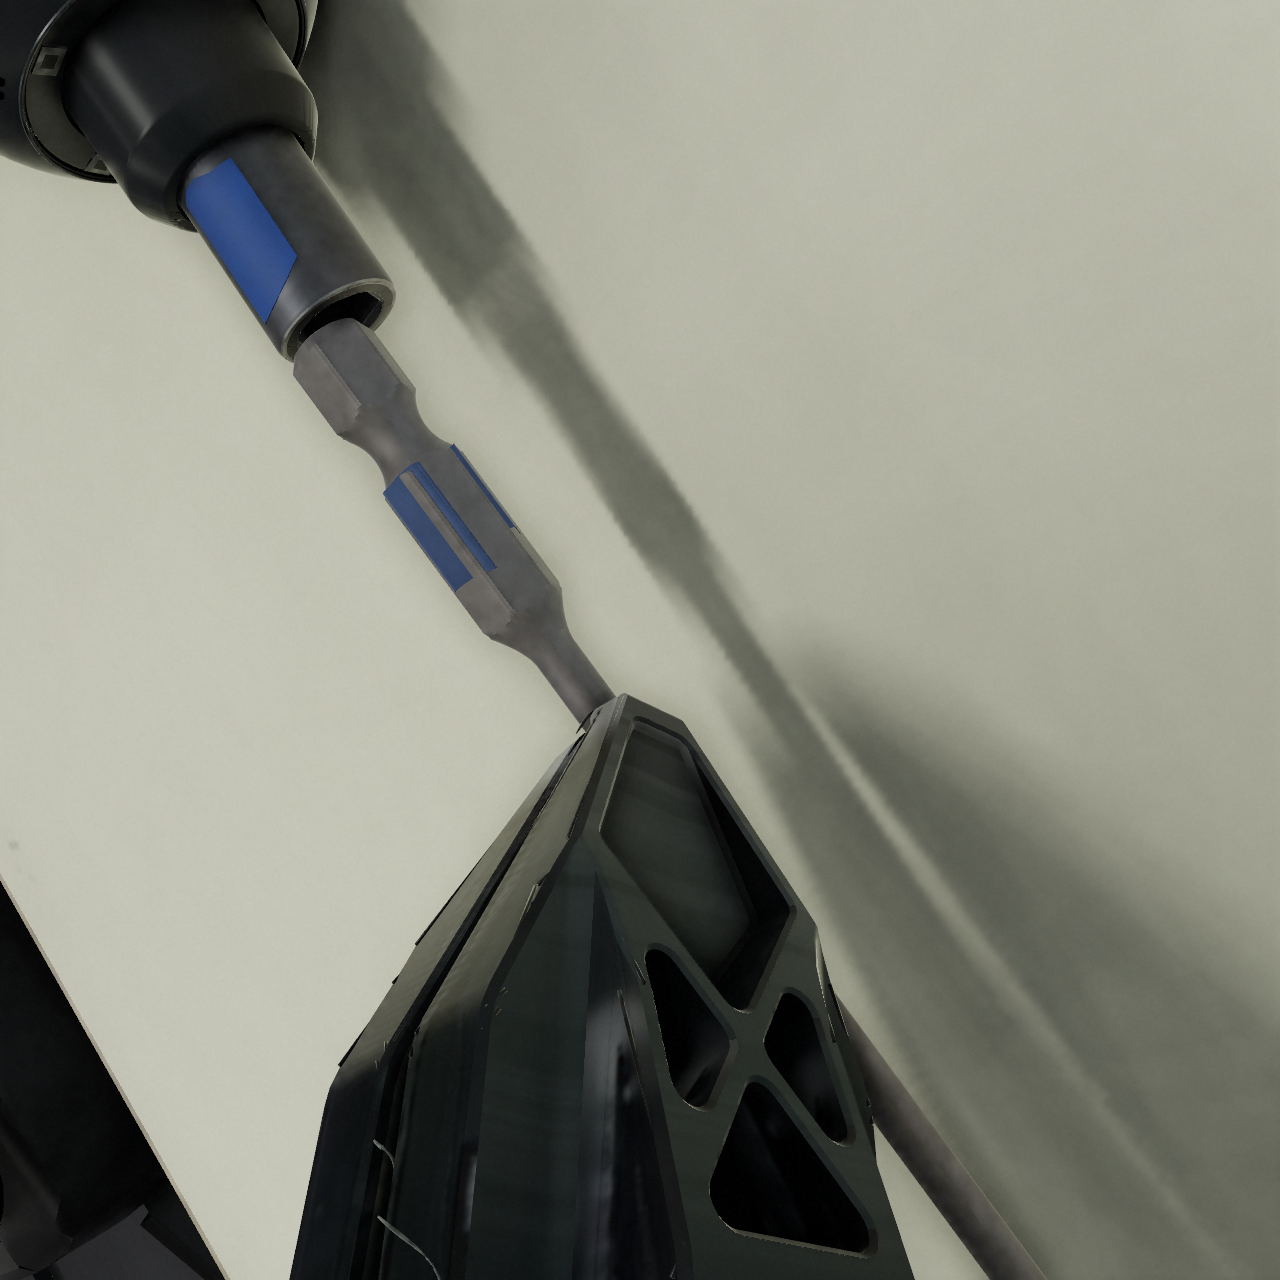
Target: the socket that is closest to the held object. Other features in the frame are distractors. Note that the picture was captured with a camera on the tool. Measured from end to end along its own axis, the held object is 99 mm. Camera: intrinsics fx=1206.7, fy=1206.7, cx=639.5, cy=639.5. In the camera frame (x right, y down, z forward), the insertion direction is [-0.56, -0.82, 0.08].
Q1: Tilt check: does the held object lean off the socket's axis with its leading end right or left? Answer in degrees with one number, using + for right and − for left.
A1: -2

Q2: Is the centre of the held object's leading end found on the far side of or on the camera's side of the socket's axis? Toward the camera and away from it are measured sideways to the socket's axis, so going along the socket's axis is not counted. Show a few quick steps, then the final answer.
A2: Leading end at (324, 340), socket at (341, 323)
Gap along the axis ≈ 1.1 mm
Pushed straight in, it lands at (316, 328)
Its miss has a component of 8.9 px towards the camera
Scale that way ≈ 5.76 px/mm
Offset = 8.9 / 5.76 = 1.5 mm
Answer: camera's side

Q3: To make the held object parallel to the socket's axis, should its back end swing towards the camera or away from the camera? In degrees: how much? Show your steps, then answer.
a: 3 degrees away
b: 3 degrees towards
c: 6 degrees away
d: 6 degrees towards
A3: If it were straight, the held object would be seen about 66° from end-on
It's seen about 69° from end-on
Its back end leans 69 - 66 = 3° away from the camera, so its leading end points towards the camera
Answer: b

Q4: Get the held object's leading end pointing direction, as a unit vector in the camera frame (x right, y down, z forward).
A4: [-0.60, -0.80, 0.02]

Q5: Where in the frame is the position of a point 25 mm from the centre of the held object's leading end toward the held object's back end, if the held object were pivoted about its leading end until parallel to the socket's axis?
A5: (507, 612)
